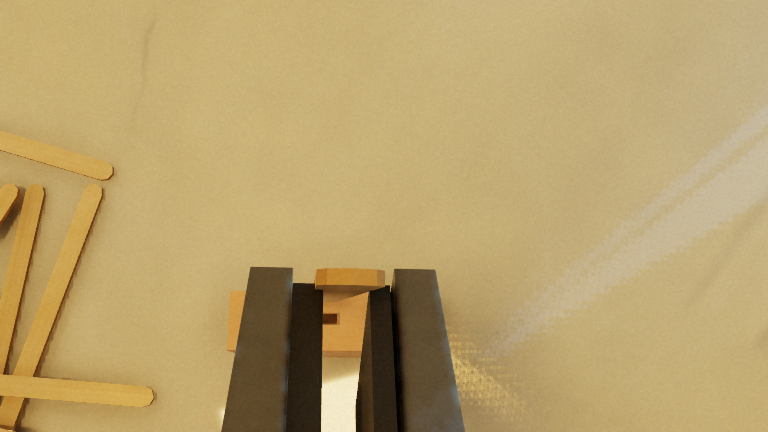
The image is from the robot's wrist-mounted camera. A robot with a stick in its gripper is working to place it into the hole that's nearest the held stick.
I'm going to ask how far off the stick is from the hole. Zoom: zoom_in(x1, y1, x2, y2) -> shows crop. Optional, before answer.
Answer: zoom_in(280, 240, 380, 340)
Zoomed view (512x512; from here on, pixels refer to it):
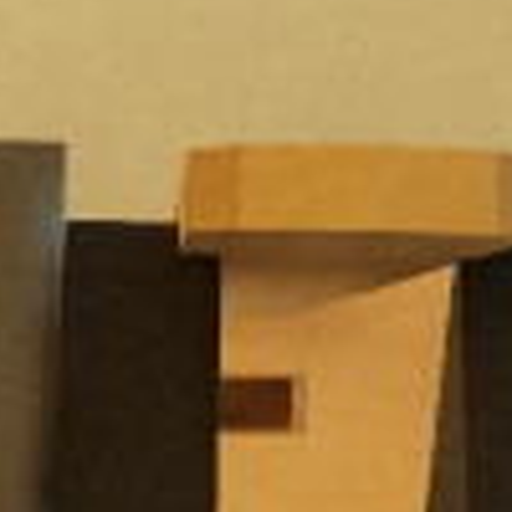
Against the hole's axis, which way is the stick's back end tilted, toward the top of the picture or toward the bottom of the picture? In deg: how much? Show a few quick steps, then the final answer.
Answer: Leading end at [219, 305]
50 mm back along its center line: [243, 287]
If it were straight, that would be at [56, 136]
The difference has a component of 148.6 px toward the bottom of the picture
At about 27.5 px/mm, that's 148.6 / 27.5 = 5.4 mm
Its back end leans asin(5.4 / 50) = 6° that way, so its leading end points toward the top of the picture
So: down, 6°
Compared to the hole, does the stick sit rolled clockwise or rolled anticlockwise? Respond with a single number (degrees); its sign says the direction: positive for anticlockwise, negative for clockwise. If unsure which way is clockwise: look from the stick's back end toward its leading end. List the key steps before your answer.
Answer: Across its leading end, its midline runs from [219, 318] to [220, 291]
Matched to the hole, that would run from [219, 318] to [219, 291]
So it's rolled about 0°
So: 0
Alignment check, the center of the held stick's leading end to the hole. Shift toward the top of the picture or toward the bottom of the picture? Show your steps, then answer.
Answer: Leading end at [219, 305], hole at [221, 403]
Gap along the axis ≈ 2.2 mm
Pushed straight in, it lands at [225, 310]
Its miss has a component of 92.3 px toward the top of the picture
Scale that way ≈ 20.75 px/mm
Offset = 92.3 / 20.75 = 4.4 mm
So: down
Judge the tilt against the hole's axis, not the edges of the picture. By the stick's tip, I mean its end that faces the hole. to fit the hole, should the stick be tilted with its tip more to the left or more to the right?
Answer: right
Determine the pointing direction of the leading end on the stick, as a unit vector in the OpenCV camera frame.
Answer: [-0.09, 0.11, 0.99]
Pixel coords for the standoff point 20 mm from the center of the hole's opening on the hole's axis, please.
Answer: [167, 357]
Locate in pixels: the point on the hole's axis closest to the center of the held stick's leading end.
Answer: [215, 398]
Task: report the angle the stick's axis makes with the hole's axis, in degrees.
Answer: 10°
